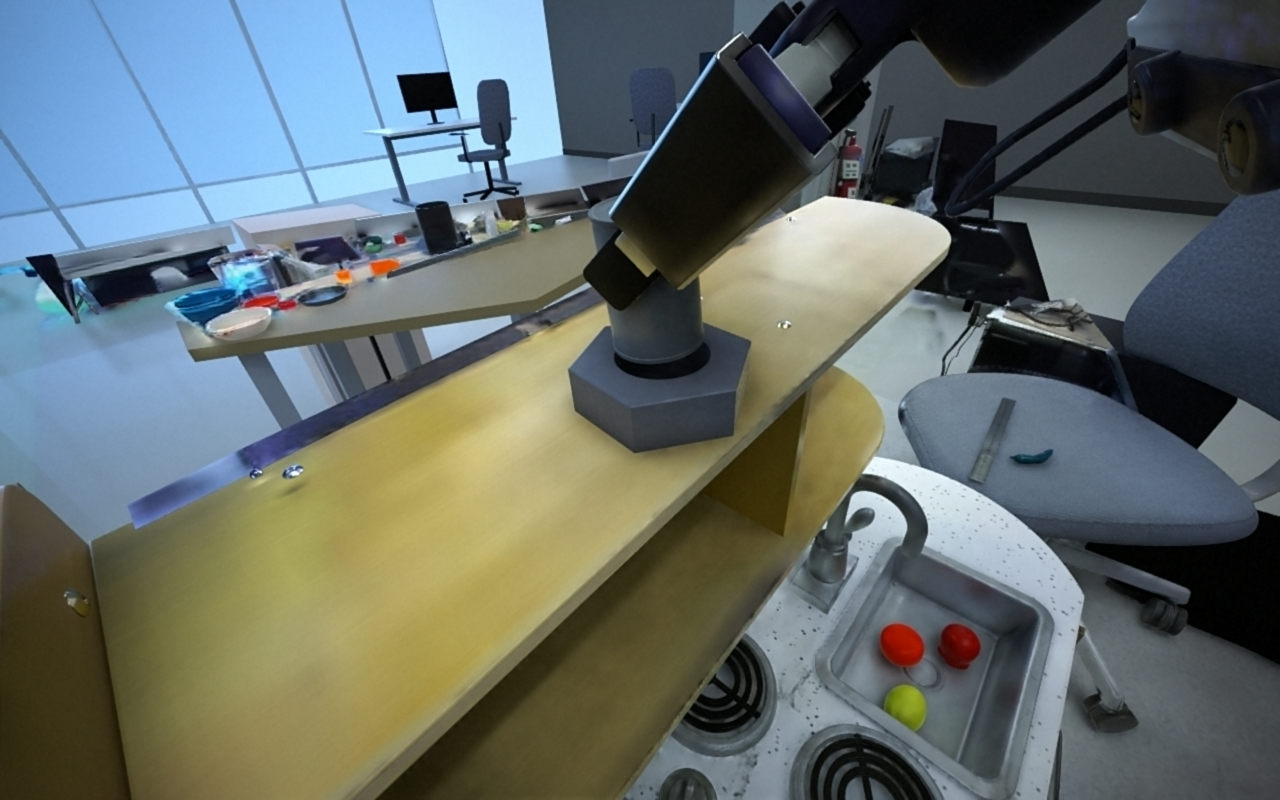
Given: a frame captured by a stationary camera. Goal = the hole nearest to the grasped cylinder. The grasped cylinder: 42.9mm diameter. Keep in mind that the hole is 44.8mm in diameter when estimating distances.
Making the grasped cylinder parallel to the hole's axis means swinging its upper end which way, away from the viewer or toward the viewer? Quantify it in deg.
Away, 2°

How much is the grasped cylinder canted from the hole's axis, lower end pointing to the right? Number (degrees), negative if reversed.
4

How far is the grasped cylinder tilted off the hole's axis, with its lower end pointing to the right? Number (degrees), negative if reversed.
4

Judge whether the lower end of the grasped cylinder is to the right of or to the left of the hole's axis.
Left

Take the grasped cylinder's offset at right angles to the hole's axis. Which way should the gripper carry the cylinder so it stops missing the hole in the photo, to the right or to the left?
It should carry it to the right.

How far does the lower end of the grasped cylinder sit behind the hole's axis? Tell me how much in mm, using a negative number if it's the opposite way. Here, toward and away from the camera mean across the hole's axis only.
7.5

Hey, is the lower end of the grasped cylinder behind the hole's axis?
Yes

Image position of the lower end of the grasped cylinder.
(658, 339)

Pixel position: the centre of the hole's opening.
(661, 353)

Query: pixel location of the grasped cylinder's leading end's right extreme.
(704, 334)

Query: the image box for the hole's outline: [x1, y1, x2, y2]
[613, 331, 710, 379]

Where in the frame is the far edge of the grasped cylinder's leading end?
(657, 318)

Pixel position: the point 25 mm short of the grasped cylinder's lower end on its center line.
(652, 290)

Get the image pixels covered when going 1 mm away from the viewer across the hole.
1.1

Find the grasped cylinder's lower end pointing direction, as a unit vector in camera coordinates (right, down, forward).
[0.14, 0.79, 0.59]

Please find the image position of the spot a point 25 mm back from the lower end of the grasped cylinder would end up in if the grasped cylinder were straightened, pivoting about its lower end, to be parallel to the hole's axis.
(656, 288)

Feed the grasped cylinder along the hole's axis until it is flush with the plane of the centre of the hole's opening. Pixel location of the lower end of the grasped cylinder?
(659, 346)
